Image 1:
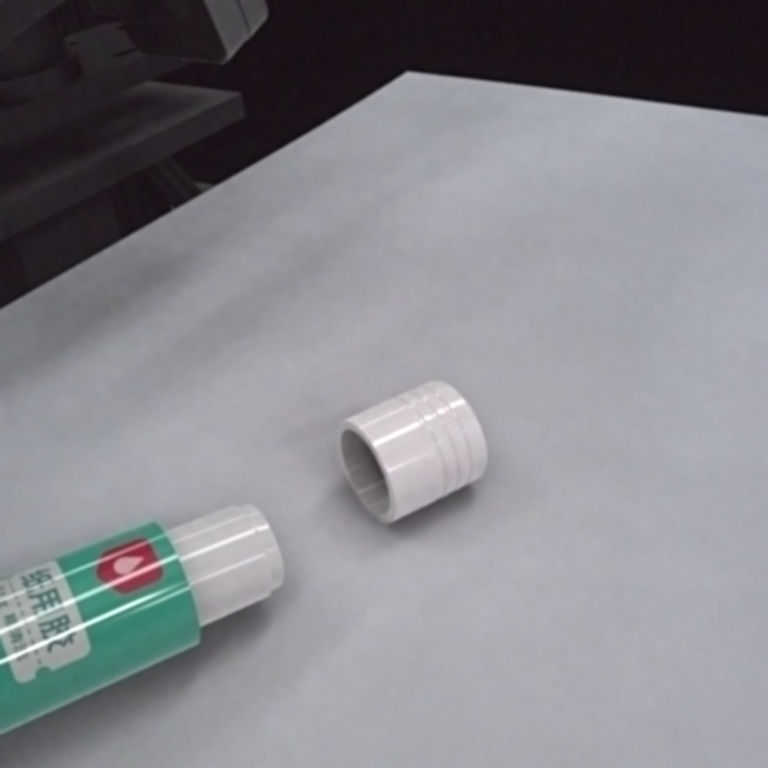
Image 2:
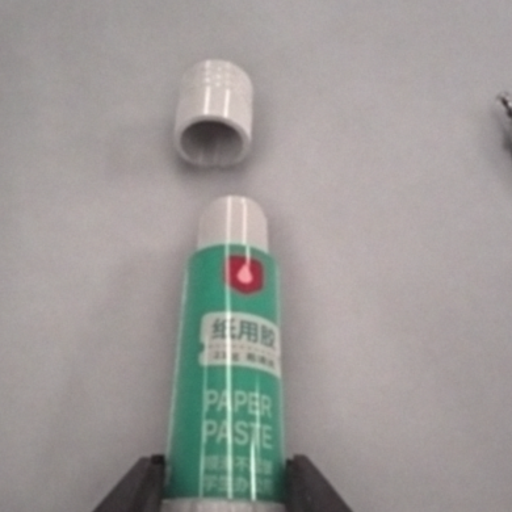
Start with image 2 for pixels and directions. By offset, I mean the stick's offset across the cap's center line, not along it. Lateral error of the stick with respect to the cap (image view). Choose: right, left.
Right

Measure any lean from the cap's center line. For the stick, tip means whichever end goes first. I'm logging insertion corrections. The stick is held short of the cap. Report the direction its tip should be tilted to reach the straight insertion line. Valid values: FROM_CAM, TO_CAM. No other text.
TO_CAM

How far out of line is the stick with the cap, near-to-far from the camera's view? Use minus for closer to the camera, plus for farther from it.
-3 mm

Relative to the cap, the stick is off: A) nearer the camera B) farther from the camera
A
